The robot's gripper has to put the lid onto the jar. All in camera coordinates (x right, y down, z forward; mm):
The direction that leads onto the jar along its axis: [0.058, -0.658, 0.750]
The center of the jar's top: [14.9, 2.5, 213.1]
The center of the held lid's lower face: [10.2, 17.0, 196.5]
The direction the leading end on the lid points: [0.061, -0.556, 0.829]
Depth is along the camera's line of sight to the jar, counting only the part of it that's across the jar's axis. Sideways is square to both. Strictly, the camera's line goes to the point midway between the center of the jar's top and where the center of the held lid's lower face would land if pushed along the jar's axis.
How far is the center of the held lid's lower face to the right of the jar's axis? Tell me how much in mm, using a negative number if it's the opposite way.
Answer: -3.4
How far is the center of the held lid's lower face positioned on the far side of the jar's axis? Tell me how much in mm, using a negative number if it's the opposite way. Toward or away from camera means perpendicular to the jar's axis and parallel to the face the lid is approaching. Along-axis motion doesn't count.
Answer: -0.2
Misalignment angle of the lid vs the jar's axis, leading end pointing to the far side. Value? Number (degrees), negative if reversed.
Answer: 7
